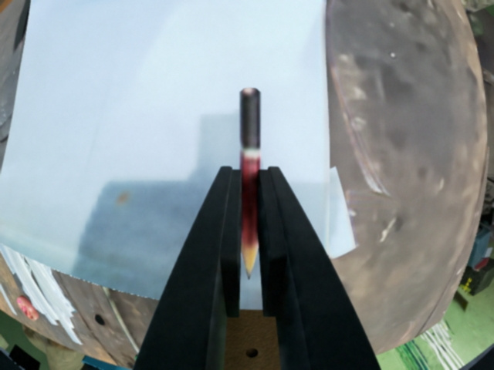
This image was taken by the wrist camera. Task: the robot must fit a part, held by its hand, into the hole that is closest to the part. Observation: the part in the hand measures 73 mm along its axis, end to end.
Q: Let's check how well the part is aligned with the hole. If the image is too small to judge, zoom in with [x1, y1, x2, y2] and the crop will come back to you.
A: [160, 170, 360, 370]
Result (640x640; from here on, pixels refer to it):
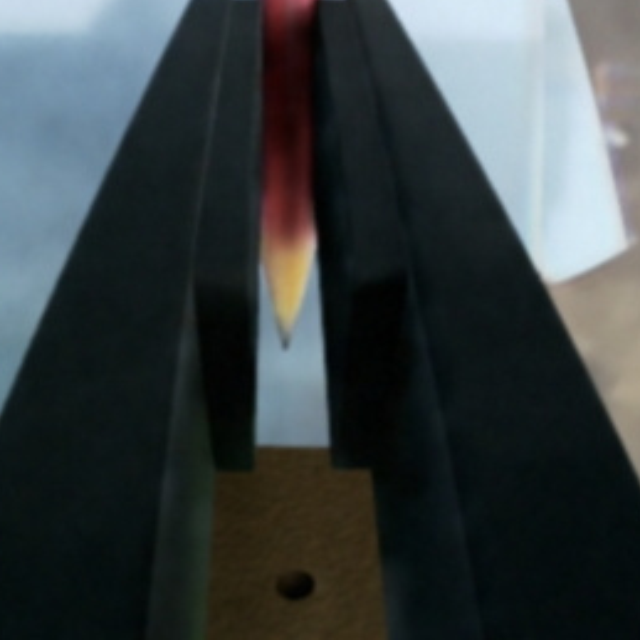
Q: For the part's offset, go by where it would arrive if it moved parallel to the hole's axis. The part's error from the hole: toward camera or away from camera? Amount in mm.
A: Away from camera, 1.8 mm.
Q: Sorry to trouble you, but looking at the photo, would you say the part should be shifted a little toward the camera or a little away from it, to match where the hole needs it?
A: toward
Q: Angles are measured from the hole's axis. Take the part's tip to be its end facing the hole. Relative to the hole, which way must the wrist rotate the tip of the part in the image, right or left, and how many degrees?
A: Right, 4.7 degrees
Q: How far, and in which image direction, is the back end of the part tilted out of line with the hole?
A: 4.7° to the right
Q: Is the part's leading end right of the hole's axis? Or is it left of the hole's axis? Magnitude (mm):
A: Right, 2.3 mm
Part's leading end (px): (285, 349)
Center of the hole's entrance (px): (294, 584)
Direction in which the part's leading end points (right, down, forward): [-0.01, 0.98, 0.21]
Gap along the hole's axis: 53.8 mm
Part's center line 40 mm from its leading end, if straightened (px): (258, 46)
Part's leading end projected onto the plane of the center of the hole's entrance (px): (307, 575)
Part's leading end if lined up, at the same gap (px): (268, 359)
